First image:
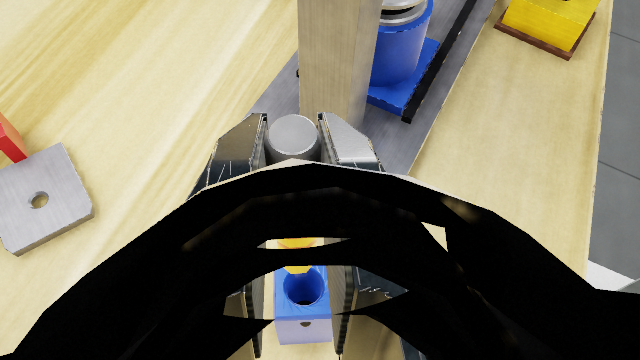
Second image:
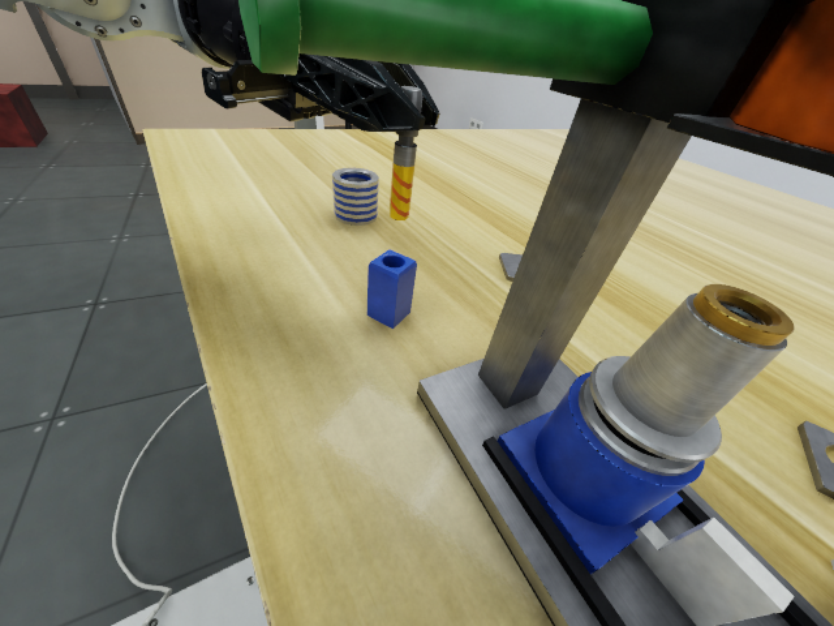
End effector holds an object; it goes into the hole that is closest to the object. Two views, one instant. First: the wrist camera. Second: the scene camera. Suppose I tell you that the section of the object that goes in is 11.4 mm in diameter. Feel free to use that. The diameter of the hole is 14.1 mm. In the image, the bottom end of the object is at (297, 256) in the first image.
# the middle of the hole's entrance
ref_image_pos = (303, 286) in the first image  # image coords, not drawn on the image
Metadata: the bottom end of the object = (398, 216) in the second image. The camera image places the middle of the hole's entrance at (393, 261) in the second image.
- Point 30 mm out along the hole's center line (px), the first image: (303, 257)
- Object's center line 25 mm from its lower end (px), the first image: (295, 222)
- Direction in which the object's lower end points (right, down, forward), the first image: [-0.03, 0.52, 0.85]
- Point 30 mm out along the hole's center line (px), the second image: (396, 219)
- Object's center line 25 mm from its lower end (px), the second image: (402, 174)
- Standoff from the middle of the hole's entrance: 31 mm
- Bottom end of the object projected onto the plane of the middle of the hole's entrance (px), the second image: (395, 259)
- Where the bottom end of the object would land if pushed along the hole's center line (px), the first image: (298, 286)
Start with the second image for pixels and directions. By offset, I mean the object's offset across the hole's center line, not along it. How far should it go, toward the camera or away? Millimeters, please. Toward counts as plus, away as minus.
+2 mm
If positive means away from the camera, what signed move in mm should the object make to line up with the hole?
-2 mm
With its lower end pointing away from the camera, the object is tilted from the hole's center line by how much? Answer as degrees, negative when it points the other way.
1
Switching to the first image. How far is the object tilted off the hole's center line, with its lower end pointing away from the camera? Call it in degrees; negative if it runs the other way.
-1
